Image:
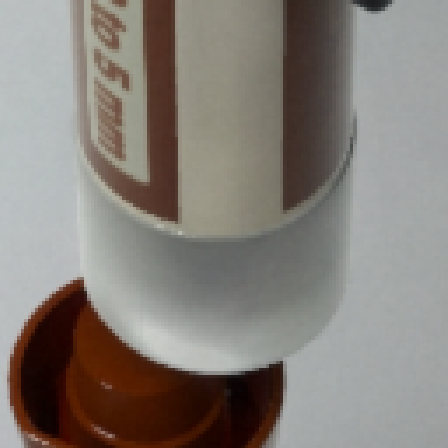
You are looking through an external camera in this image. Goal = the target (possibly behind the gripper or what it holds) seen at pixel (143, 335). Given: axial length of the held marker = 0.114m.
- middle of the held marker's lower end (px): [215, 260]
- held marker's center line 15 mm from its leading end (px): [213, 133]
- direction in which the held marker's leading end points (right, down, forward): [0.13, 0.62, 0.77]
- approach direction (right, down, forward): [0.14, 0.63, 0.76]
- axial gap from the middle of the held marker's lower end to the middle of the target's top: 3.0 mm
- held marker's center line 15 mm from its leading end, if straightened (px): [210, 130]
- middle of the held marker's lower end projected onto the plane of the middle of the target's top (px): [216, 285]

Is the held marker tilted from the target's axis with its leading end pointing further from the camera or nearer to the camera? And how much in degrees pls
1° further

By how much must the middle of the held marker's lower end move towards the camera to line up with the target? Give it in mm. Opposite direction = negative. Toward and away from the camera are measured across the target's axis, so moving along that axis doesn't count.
3.8

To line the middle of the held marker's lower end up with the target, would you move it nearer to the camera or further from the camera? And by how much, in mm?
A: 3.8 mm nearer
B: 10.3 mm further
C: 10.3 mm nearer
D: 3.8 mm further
A
